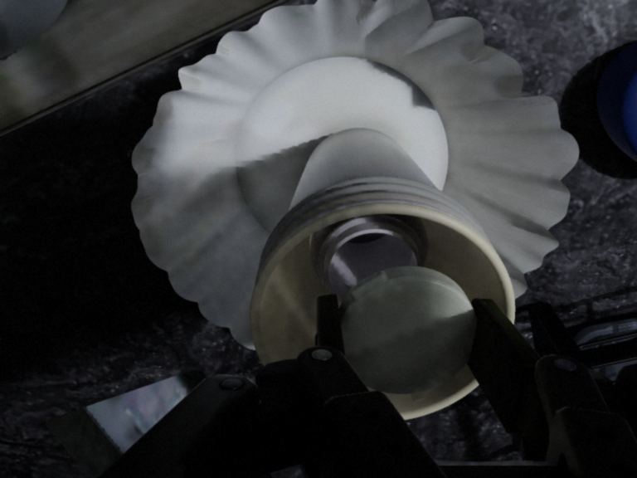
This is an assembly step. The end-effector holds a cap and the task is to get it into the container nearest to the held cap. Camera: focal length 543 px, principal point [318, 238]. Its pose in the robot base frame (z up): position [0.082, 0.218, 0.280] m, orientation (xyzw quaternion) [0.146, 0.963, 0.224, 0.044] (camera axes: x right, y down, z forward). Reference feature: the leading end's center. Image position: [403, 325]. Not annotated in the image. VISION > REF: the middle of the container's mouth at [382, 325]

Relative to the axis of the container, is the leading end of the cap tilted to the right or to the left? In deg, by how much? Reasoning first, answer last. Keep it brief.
Leading end at [403, 325]
10 mm back along its center line: [408, 344]
If it were straight, that would be at [407, 345]
The difference has a component of 1.5 px to the right
At about 3.37 px/mm, that's 1.5 / 3.37 = 0.4 mm
Its tail end leans asin(0.4 / 10) = 2° that way, so its leading end points to the left
Final answer: 2 degrees left
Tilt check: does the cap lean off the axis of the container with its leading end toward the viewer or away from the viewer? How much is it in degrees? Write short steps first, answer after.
Leading end at [403, 325]
10 mm back along its center line: [408, 344]
If it were straight, that would be at [407, 345]
The difference has a component of 0.0 px toward the viewer
At about 2.69 px/mm, that's 0.0 / 2.69 = 0.0 mm
Its tail end leans asin(0.0 / 10) = 0° that way
Final answer: 0 degrees
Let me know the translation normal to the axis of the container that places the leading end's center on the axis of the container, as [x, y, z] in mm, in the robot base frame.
[6.7, 0.5, 0.0]
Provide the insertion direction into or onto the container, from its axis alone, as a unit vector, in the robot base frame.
[0.00, 0.00, -1.00]
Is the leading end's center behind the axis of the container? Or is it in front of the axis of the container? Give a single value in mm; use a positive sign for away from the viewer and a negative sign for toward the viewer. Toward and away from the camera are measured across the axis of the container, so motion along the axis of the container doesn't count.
-1.1
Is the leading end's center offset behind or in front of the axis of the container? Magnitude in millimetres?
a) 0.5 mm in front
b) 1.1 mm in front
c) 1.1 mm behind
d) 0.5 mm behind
b
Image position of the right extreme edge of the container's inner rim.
[507, 306]
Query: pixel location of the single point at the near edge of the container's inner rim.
[361, 215]
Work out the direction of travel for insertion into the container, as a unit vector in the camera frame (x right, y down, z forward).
[0.02, -0.44, 0.90]
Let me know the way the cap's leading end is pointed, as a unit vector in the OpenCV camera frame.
[-0.02, -0.44, 0.90]
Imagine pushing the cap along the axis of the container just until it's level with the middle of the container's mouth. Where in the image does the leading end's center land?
[402, 319]
